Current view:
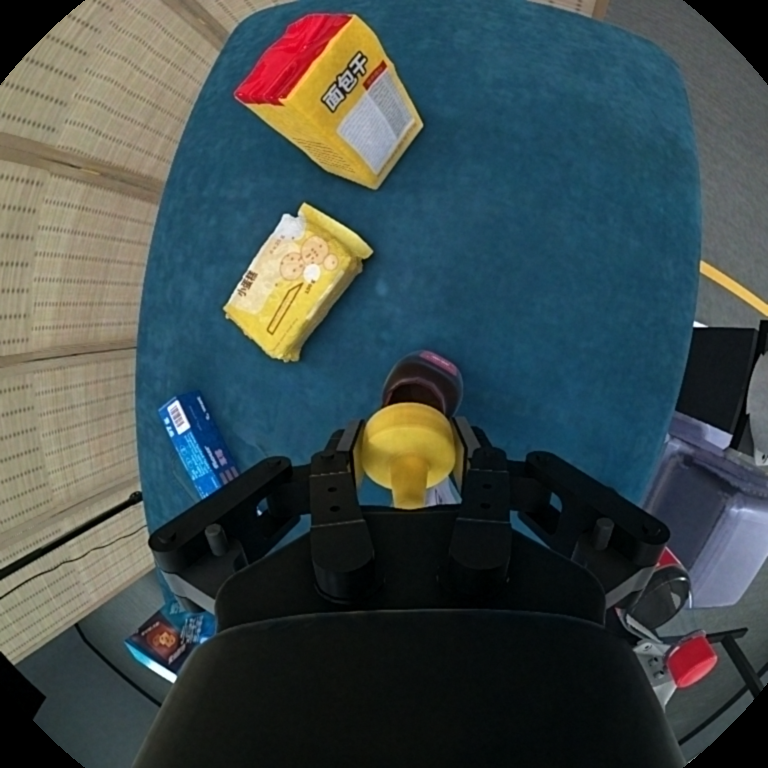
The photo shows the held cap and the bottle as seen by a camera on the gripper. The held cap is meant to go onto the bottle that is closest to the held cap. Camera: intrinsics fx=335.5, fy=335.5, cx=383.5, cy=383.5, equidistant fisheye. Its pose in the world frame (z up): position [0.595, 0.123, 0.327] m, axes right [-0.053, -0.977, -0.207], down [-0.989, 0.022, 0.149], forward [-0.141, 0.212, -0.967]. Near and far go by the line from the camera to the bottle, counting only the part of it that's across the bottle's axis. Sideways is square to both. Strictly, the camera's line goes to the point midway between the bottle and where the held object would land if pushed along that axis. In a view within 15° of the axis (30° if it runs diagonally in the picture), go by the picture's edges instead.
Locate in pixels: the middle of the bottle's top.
(412, 412)
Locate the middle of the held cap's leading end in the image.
(408, 437)
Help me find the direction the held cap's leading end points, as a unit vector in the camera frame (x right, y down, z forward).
[0.04, -0.55, 0.84]
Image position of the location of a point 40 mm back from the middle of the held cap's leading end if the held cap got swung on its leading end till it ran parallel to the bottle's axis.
(392, 471)
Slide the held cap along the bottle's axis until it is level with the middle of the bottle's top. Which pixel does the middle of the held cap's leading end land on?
(415, 420)
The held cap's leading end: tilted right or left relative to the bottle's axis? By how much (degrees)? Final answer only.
left, 18°
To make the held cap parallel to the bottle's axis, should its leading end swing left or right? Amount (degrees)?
right, 18°
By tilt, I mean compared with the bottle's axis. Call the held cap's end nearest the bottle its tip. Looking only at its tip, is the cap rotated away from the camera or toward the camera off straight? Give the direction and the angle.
Toward the camera, 19°
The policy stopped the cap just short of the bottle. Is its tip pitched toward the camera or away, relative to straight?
Its tip is pitched toward the camera.
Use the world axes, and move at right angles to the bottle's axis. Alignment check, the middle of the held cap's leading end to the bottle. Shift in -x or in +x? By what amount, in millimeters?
+x, 4.7 mm
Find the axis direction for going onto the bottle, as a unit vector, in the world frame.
[0.00, 0.00, -1.00]
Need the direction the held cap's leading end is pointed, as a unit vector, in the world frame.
[0.42, 0.13, -0.90]
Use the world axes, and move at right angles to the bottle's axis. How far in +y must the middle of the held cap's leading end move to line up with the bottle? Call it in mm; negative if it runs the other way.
1.7
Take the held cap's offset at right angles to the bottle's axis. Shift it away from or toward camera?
Toward
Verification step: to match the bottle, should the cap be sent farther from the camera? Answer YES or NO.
NO
